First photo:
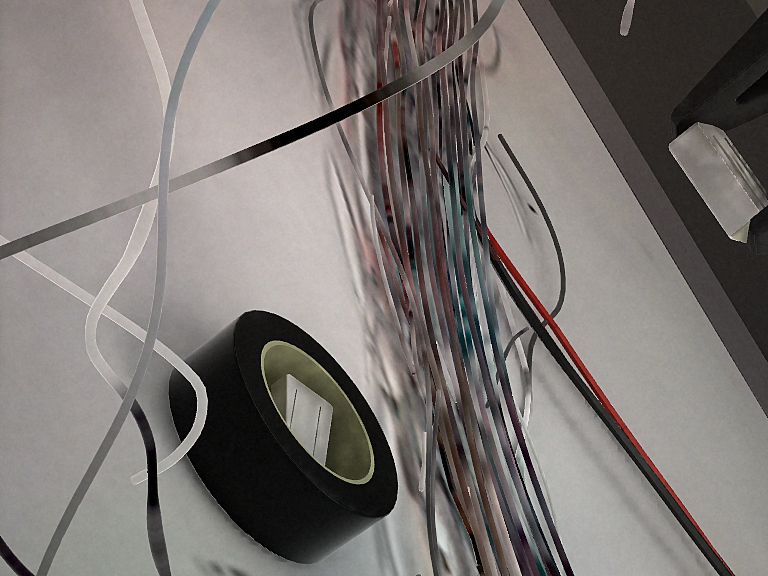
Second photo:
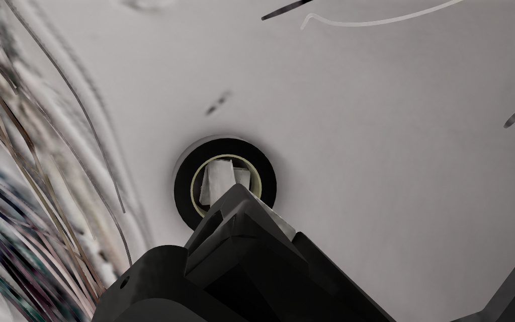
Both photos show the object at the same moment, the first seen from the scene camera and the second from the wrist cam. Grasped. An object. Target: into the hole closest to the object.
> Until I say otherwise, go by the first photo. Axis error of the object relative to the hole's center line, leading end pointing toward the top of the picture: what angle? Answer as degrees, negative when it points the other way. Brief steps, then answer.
Leading end at (710, 194)
10 mm back along its center line: (746, 165)
If it were straight, that would be at (747, 167)
The difference has a component of 2.2 px toward the top of the picture
At about 4.71 px/mm, that's 2.2 / 4.71 = 0.5 mm
Its rear end leans asin(0.5 / 10) = 3° that way, so its leading end points toward the bottom of the picture
Answer: -3
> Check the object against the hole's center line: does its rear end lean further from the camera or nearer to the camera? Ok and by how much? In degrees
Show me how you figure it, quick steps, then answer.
If it were straight, the object would be seen about 78° from end-on
It's seen about 80° from end-on
Its rear end leans 80 - 78 = 2° further from the camera, so its leading end points nearer to the camera
Answer: Further, 2°
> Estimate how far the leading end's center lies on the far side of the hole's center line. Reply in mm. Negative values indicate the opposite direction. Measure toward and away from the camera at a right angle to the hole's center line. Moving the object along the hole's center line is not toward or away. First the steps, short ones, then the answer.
The first photo: leading end at (710, 194), hole at (318, 411)
The second photo: leading end at (250, 227), hole at (226, 190)
Let g be the gap along the axis, d the offset away from the first photo's camera, and s the offset downward in the first photo
s ≈ 11.7 mm
In the first photo it looks 95.0 mm out along the axis: 0.92 g + 0.39 d = 95.0
In the second photo it looks -2.5 mm across the axis (right is positive): -0.87 d - 0.5 s = -2.5
Solving: g = 104.9 mm, d = -3.9 mm
Answer: -3.9
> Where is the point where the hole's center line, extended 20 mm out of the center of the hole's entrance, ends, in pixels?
(384, 364)
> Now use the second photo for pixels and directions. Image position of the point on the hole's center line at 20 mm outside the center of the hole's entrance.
(233, 197)
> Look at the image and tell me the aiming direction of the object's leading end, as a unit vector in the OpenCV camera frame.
[-0.26, -0.19, 0.95]
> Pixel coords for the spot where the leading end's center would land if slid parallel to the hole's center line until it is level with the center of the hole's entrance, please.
(208, 177)
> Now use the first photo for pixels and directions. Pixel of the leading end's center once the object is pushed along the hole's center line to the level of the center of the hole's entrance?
(343, 456)
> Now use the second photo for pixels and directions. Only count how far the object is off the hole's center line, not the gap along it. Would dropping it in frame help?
Yes
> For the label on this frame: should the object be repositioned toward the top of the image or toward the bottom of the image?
Bottom
